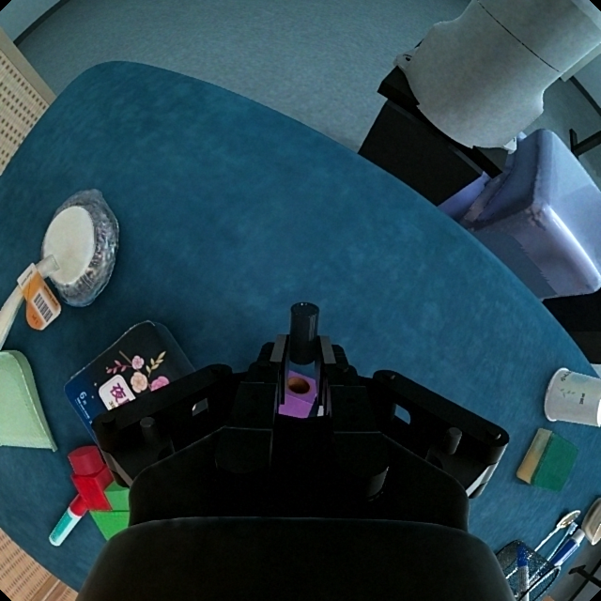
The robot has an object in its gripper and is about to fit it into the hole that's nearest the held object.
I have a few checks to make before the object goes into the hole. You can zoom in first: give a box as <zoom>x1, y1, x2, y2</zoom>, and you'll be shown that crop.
<zoom>200, 280, 410, 490</zoom>
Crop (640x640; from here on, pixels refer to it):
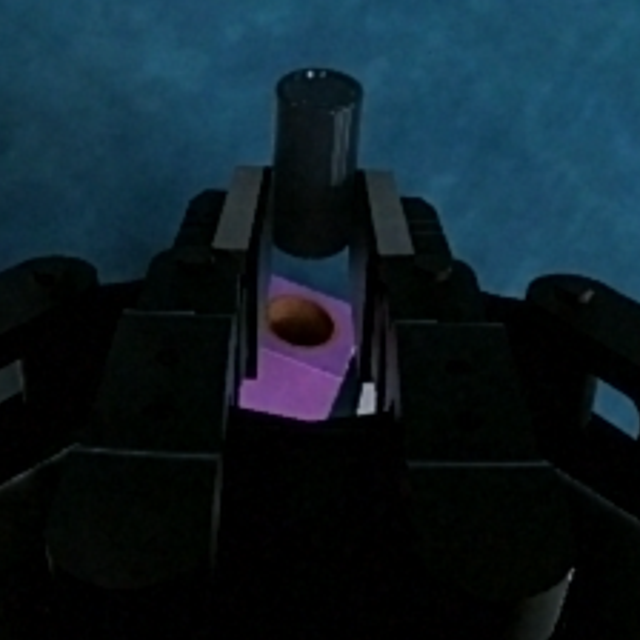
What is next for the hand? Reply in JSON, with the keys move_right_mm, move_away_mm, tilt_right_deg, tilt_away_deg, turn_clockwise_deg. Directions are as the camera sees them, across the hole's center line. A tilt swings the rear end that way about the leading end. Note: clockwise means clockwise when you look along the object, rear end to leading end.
{"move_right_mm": 3.8, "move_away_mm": 16.4, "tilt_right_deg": 11, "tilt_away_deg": 3, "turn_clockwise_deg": 0}
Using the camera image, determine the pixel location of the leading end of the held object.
(310, 234)
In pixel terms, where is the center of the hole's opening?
(300, 321)
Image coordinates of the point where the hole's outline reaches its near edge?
(292, 344)
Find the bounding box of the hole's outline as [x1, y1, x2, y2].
[265, 297, 334, 347]
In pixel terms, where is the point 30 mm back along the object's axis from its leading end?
(319, 94)
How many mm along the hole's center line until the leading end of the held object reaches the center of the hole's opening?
36.1 mm
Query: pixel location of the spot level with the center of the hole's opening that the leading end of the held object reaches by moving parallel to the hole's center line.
(267, 364)
